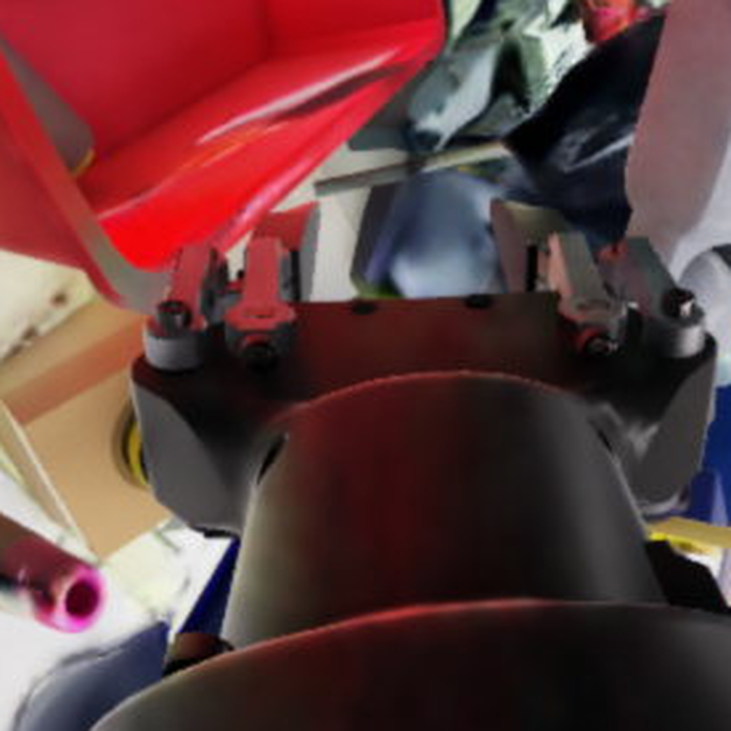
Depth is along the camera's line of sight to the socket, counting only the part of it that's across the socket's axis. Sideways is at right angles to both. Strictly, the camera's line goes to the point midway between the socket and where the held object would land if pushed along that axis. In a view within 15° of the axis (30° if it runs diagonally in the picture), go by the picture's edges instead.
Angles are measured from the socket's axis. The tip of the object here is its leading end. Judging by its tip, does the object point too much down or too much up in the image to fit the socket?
down
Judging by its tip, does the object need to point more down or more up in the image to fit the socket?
up
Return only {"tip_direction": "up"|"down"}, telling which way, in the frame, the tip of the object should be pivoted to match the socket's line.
{"tip_direction": "up"}
